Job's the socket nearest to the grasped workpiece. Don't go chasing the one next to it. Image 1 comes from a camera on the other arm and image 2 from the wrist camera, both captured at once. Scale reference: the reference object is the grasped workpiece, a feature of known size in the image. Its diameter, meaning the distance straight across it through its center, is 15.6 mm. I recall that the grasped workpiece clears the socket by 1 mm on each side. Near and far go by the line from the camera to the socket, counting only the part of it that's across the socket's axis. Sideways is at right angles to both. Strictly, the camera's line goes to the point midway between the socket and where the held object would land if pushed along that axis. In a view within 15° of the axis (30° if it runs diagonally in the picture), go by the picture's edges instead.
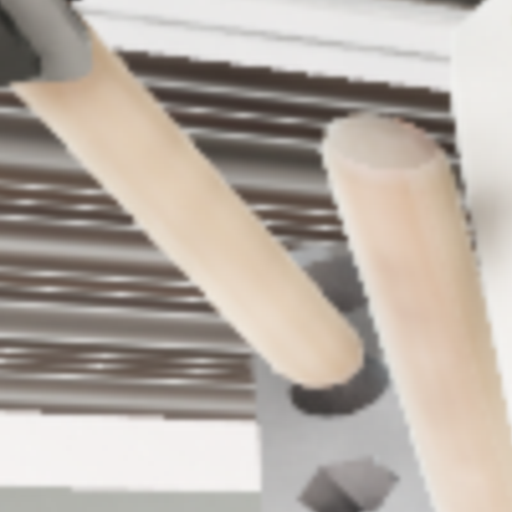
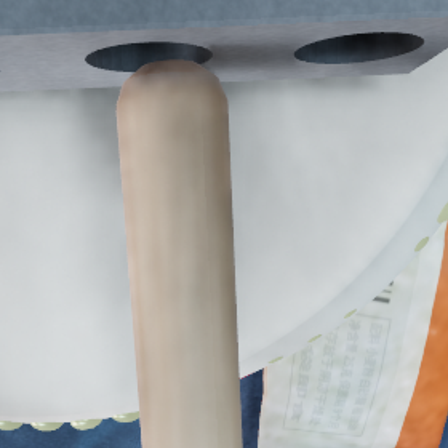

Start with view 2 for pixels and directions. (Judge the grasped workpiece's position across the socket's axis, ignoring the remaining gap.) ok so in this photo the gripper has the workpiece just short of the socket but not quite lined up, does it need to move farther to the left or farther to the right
farther to the left
